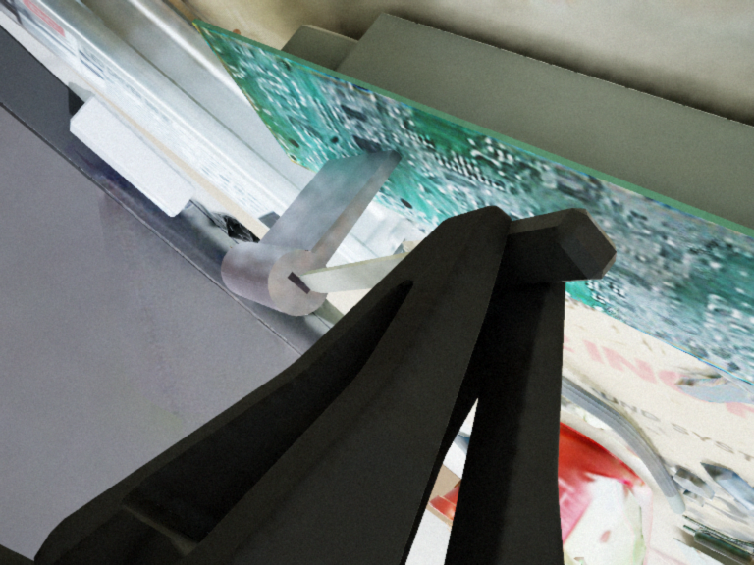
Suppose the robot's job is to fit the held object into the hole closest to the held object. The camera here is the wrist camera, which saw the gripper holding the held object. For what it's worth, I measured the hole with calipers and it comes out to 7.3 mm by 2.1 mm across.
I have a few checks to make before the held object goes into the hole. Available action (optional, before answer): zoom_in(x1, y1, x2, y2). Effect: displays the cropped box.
zoom_in(260, 220, 360, 320)
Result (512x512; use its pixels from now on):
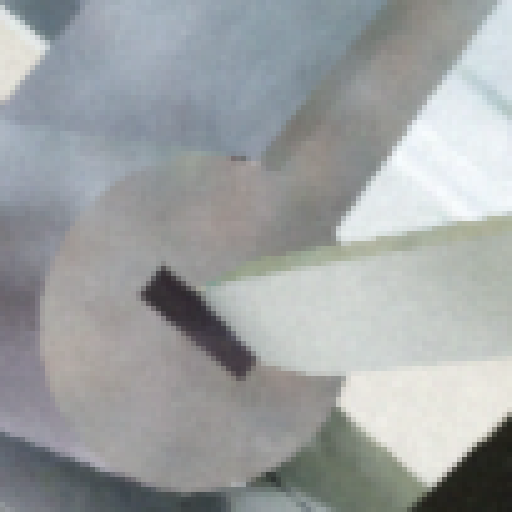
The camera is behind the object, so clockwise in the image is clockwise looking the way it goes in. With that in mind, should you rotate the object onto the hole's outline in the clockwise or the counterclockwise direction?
Rotate it in the counterclockwise direction.
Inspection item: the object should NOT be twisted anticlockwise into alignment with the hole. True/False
False
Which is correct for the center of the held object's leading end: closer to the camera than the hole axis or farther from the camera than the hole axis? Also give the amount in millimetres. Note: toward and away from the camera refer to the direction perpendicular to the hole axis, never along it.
farther, 0.4 mm
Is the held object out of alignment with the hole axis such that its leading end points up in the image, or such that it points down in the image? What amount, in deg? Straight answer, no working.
down, 7 degrees
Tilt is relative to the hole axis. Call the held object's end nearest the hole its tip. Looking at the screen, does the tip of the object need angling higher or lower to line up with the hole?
Higher
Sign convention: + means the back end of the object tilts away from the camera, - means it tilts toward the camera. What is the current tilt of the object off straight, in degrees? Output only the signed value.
-4
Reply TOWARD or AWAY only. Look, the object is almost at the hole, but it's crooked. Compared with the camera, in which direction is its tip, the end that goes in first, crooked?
AWAY
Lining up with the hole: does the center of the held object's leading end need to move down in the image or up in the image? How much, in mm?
down, 0.2 mm
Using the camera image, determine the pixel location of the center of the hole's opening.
x=202, y=323
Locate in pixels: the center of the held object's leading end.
x=232, y=326
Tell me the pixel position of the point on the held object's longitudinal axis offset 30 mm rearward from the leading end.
x=448, y=296
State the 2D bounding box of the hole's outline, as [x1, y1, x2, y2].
[137, 264, 265, 382]
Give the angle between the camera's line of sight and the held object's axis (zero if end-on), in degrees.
18 degrees
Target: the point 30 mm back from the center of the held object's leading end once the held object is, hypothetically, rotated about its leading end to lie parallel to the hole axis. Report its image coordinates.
x=468, y=388
